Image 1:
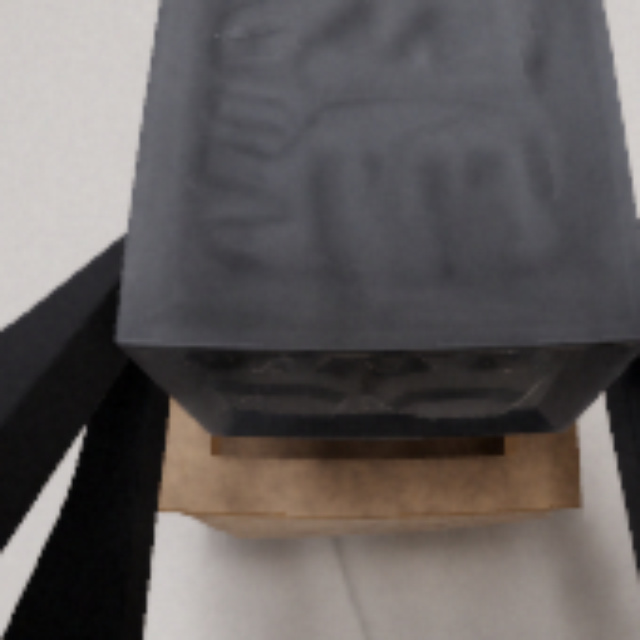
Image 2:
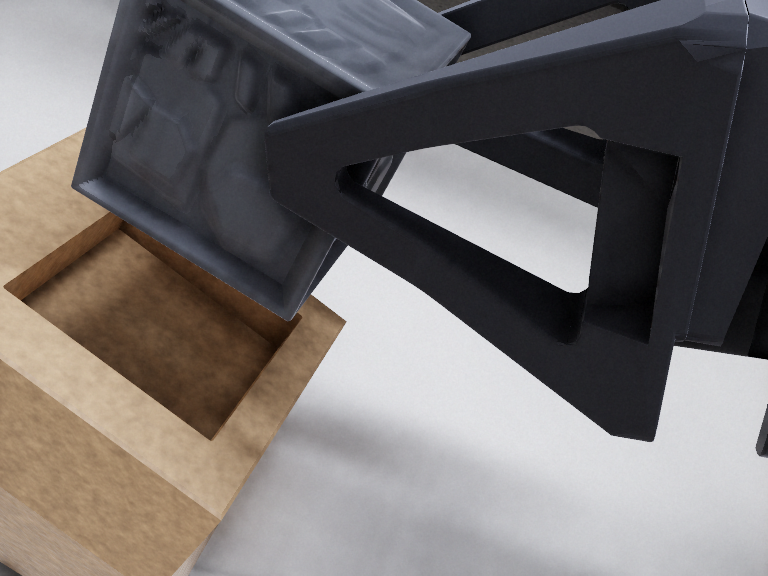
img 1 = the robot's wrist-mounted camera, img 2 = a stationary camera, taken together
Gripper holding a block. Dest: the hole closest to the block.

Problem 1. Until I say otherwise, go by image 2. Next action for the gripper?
Swing the block's tail end 8 degrees right and 2 degrees away from the camera, pivoting on its leading end. Shift the block 3 mm toward the camera. Then push it straight in.
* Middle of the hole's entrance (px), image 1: (363, 312)
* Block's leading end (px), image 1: (386, 274)
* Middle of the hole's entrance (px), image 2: (171, 303)
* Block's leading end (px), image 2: (237, 202)
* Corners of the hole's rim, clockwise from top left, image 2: (1, 286), (138, 191), (303, 316), (212, 442)
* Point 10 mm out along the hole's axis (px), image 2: (188, 277)
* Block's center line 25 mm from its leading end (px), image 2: (274, 115)
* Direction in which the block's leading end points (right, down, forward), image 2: [-0.42, 0.69, 0.59]
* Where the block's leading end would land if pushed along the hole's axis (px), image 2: (175, 297)
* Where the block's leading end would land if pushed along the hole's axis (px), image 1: (377, 310)
